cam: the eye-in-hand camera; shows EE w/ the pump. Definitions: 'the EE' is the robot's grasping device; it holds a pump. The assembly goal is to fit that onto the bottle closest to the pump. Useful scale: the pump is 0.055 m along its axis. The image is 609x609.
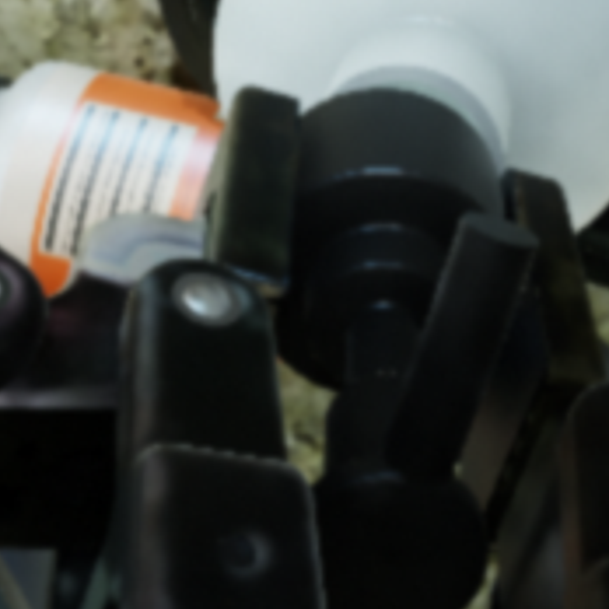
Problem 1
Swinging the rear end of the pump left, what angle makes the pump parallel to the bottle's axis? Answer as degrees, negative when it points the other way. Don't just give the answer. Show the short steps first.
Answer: Leading end at [380, 193]
50 mm back along its center line: [387, 518]
If it were straight, that would be at [296, 465]
The difference has a component of 103.5 px right
At about 12.23 px/mm, that's 103.5 / 12.23 = 8.5 mm
Its rear end leans asin(8.5 / 50) = 10° that way, so its leading end points left
Answer: 10
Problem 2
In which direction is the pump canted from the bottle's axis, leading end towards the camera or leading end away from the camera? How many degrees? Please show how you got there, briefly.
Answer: Leading end at [380, 193]
50 mm back along its center line: [387, 518]
If it were straight, that would be at [296, 465]
The difference has a component of 28.1 px away from the camera
At about 10.67 px/mm, that's 28.1 / 10.67 = 2.6 mm
Its rear end leans asin(2.6 / 50) = 3° that way, so its leading end points towards the camera
Answer: 3° towards
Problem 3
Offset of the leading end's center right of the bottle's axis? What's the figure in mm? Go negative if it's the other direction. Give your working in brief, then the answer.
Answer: Leading end at [380, 193], bottle at [405, 158]
Gap along the axis ≈ 9.0 mm
Pushed straight on, it lands at [390, 160]
Its miss has a component of 13.1 px left
Scale that way ≈ 8.21 px/mm
Offset = 13.1 / 8.21 = 1.6 mm
Answer: -1.6
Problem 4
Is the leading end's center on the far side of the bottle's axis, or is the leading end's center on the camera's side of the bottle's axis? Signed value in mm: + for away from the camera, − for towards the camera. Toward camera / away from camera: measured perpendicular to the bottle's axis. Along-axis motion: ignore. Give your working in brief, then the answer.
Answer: Leading end at [380, 193], bottle at [405, 158]
Gap along the axis ≈ 9.0 mm
Pushed straight on, it lands at [390, 160]
Its miss has a component of 6.2 px away from the camera
Scale that way ≈ 7.59 px/mm
Offset = 6.2 / 7.59 = 0.8 mm
Answer: 0.8
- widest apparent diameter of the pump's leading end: 238 px
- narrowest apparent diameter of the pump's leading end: 209 px
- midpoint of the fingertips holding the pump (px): [377, 195]
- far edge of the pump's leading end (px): [349, 293]
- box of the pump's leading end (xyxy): [261, 85, 499, 295]
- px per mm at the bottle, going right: 8.2
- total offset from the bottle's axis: 1.8 mm
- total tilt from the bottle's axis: 10°
